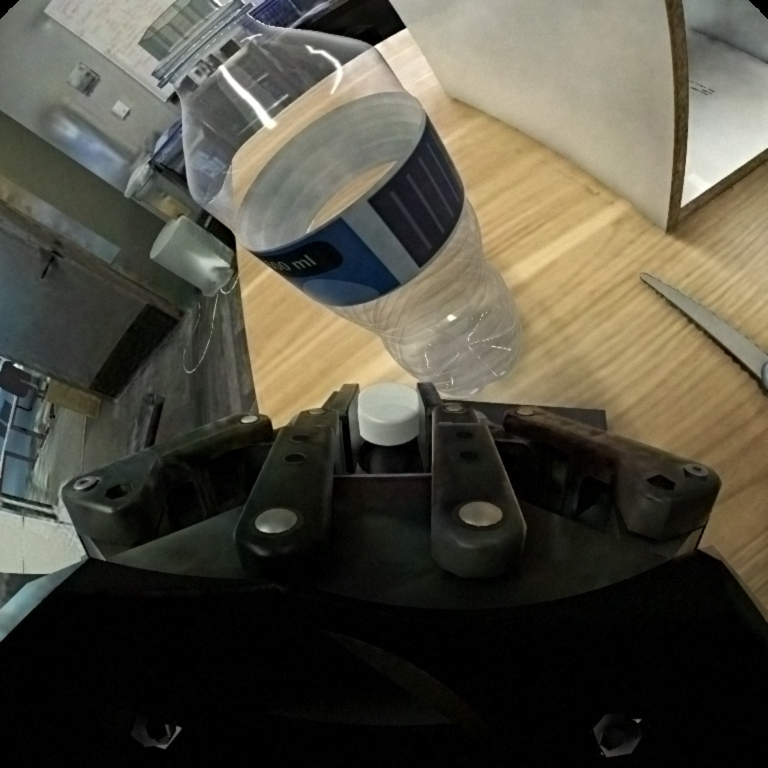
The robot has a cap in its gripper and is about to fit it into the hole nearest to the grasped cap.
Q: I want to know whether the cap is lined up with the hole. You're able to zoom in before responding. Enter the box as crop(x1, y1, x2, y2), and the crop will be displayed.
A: crop(310, 350, 470, 510)
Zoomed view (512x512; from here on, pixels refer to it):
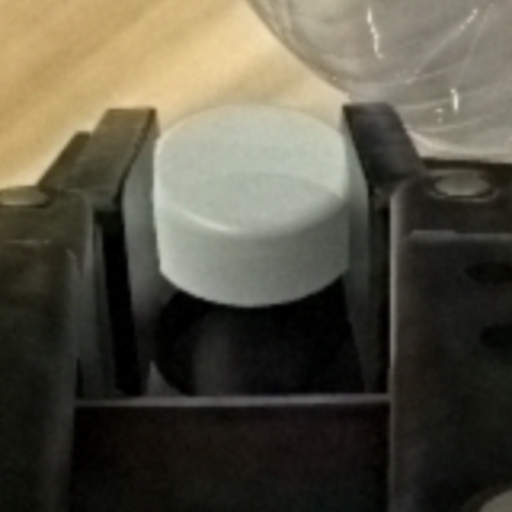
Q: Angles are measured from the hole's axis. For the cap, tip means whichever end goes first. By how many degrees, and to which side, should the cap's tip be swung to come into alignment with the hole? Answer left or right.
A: 10 degrees, right
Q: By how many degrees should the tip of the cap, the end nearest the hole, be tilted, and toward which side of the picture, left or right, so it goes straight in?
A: 10° to the right
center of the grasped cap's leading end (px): (254, 234)
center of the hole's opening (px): (249, 325)
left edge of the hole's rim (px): (150, 353)
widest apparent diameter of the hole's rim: 205 px
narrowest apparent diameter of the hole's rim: 141 px
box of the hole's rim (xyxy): [150, 256, 351, 403]
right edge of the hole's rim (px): (348, 297)
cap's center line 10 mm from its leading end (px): (251, 167)
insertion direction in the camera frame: [0.21, 0.81, 0.55]
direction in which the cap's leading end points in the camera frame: [0.04, 0.83, 0.55]
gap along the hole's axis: 14.5 mm
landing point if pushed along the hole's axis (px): (277, 318)
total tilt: 10°
